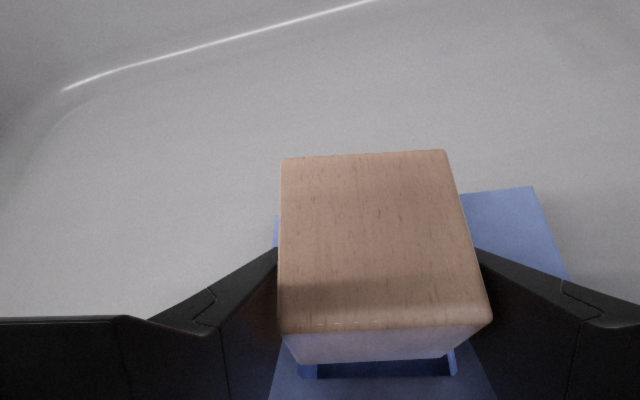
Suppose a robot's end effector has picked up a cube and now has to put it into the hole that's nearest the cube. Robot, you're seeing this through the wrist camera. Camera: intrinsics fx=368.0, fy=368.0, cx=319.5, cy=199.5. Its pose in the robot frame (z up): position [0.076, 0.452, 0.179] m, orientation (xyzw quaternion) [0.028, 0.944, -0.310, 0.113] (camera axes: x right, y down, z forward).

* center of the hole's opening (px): [369, 298]
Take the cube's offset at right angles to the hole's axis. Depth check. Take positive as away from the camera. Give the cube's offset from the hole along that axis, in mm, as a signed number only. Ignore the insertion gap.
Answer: +1
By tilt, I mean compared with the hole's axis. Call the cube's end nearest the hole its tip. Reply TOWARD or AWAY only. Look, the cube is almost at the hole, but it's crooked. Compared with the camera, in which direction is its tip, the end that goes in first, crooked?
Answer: AWAY
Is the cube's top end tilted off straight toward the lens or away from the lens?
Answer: Toward the lens, 7 degrees.
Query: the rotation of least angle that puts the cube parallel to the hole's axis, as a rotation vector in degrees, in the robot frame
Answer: [4, 11, 0]
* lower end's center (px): [362, 288]
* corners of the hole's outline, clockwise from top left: [304, 241], [431, 228], [458, 375], [296, 379]
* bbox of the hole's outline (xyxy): [296, 228, 458, 379]
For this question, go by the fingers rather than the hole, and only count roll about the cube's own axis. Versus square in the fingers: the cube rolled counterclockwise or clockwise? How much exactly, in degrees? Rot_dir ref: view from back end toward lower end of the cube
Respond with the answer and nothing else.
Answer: counterclockwise, 2 degrees
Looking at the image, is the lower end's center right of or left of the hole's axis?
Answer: left
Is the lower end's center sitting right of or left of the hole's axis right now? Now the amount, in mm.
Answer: left, 1 mm
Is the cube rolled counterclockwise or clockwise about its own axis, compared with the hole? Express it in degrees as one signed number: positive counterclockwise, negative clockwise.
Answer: 3
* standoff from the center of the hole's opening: 7 mm
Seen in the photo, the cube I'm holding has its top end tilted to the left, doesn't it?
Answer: No
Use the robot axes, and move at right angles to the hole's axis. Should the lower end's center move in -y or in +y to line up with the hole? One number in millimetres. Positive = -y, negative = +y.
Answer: -1
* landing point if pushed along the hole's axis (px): [365, 296]
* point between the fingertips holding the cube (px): [359, 262]
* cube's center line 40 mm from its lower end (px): [371, 236]
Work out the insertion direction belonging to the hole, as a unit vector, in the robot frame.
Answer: [0.00, 0.00, -1.00]
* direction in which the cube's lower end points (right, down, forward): [0.04, 0.53, 0.85]
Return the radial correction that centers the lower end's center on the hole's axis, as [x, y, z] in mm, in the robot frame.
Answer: [-1.5, 0.7, 0.0]
